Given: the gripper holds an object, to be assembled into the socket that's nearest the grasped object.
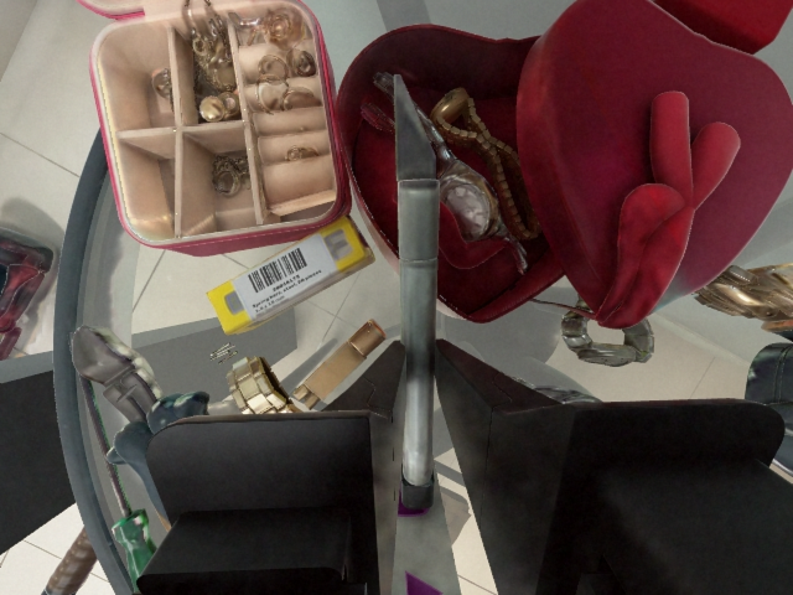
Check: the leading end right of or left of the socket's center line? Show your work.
Leading end at (417, 495), socket at (409, 497)
Gap along the axis ≈ 1.8 mm
Pushed straight in, it lands at (417, 498)
Its miss has a component of 7.8 px right
Scale that way ≈ 2.17 px/mm
Offset = 7.8 / 2.17 = 3.6 mm
So: right
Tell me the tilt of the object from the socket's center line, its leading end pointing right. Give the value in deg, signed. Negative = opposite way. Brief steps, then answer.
Leading end at (417, 495)
50 mm back along its center line: (417, 406)
If it were straight, that would be at (415, 407)
The difference has a component of 2.8 px right
At about 2.52 px/mm, that's 2.8 / 2.52 = 1.1 mm
Its back end leans asin(1.1 / 50) = 1° that way, so its leading end points left
So: -1
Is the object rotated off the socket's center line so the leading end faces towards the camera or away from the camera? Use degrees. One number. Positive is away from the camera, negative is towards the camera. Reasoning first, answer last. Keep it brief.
Leading end at (417, 495)
50 mm back along its center line: (417, 406)
If it were straight, that would be at (415, 407)
The difference has a component of 1.0 px away from the camera
At about 1.77 px/mm, that's 1.0 / 1.77 = 0.6 mm
Its back end leans asin(0.6 / 50) = 1° that way, so its leading end points towards the camera
So: -1
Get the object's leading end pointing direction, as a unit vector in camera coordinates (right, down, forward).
[0.02, 0.94, 0.33]
